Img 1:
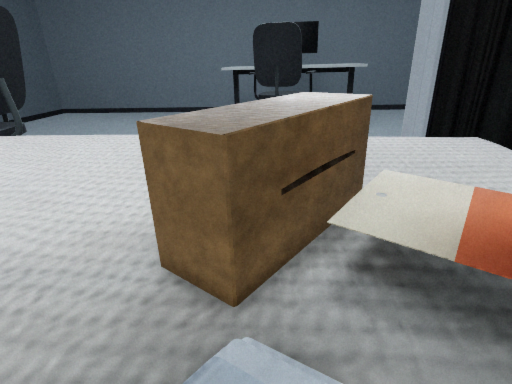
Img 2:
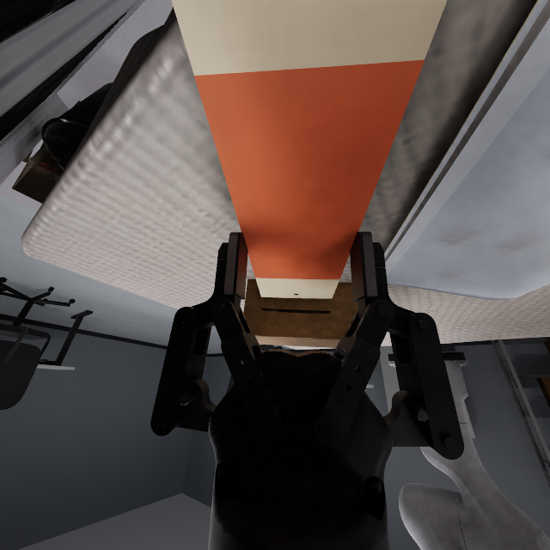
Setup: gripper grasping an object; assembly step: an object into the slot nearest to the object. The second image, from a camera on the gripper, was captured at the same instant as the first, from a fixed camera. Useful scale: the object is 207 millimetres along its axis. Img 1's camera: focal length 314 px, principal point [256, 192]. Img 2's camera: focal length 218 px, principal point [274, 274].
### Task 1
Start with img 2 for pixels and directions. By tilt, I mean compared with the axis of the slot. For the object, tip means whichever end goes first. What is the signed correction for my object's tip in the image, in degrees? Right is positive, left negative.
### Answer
-2.1°
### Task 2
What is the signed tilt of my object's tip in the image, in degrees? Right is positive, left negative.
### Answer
2.1°
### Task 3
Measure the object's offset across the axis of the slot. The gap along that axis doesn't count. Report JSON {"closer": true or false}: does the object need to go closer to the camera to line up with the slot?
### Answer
{"closer": true}
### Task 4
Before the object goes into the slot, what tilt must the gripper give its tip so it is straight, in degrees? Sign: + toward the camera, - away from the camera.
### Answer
-1.7°
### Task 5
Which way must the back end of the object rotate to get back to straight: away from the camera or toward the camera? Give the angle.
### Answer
Toward the camera, 1.7°
